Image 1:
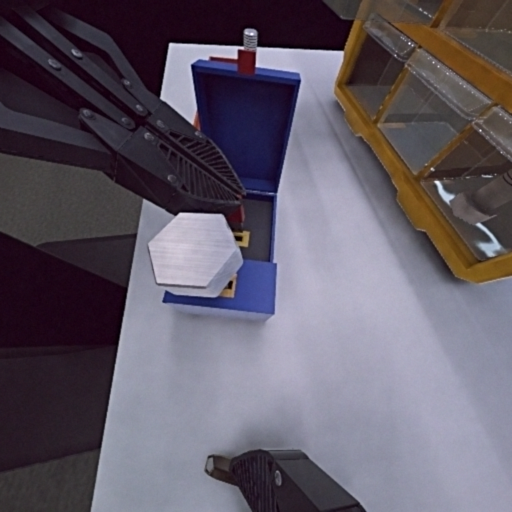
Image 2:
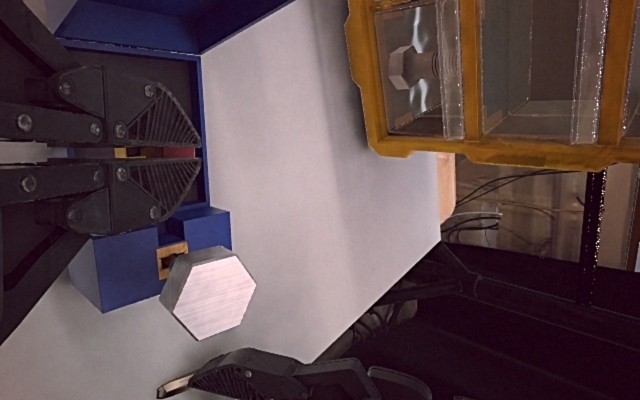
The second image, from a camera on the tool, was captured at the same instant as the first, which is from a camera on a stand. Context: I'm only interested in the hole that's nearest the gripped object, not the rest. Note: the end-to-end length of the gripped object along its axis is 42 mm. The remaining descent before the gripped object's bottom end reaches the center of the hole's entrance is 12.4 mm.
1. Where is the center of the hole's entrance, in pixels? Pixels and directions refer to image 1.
(236,237)
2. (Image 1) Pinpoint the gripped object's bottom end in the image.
(237,230)
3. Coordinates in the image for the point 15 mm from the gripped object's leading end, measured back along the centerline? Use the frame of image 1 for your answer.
(235,220)
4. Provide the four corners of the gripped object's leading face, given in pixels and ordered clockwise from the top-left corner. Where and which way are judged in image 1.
(232,228), (243,229), (242,233), (231,231)
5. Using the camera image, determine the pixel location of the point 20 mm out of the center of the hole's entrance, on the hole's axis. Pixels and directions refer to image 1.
(235,226)
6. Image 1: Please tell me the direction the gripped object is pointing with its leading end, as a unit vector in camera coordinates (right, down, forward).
[0.04, 0.48, 0.87]
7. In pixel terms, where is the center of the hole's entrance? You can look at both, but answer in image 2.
(138,151)
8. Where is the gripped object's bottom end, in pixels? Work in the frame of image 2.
(151,152)
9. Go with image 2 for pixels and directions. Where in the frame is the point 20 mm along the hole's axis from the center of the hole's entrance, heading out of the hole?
(154,153)
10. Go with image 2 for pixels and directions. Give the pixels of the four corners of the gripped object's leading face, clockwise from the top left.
(140,147), (161,148), (161,156), (140,155)
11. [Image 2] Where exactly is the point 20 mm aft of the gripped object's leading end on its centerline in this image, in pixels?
(163,152)
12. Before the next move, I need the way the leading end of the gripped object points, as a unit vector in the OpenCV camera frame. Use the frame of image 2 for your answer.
[-0.65, -0.10, 0.75]
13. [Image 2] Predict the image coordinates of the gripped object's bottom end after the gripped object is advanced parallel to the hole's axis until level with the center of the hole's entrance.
(141,150)
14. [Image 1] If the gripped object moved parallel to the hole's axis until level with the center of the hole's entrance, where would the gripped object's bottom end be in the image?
(237,237)
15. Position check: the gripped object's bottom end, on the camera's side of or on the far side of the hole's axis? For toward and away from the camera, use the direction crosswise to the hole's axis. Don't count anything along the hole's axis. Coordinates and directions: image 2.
far side
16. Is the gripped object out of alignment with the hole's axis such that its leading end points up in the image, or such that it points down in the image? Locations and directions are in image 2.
down
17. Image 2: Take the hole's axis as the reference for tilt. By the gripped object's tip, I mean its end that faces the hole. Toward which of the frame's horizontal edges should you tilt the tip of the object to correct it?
Toward the top edge
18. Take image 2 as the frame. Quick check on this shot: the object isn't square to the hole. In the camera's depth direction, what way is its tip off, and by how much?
Away from the camera, 7°
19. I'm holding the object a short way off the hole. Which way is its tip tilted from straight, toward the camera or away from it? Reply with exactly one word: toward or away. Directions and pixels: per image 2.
away
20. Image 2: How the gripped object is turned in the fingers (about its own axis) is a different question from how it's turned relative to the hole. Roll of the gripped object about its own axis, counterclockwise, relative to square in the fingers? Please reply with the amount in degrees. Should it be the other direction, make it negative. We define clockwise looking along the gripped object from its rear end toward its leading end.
-1
